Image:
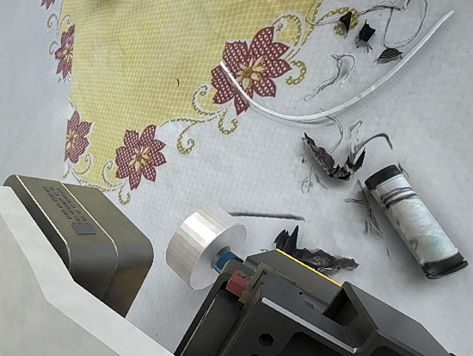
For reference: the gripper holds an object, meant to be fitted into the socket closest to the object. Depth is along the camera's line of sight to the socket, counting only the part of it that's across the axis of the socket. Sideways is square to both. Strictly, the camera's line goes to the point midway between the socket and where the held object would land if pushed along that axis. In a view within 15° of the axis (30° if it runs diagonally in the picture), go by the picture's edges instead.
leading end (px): [222, 260]
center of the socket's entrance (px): [220, 257]
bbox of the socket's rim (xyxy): [210, 245, 230, 268]
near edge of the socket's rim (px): [216, 253]
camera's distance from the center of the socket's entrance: 15.9 cm
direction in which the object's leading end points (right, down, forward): [-0.74, -0.52, 0.43]
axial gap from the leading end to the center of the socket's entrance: 0.001 m
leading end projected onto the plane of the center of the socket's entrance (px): [221, 259]
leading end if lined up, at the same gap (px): [221, 258]

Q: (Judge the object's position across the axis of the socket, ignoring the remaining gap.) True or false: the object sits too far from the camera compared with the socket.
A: True

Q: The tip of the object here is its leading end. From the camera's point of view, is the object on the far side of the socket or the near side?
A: The far side
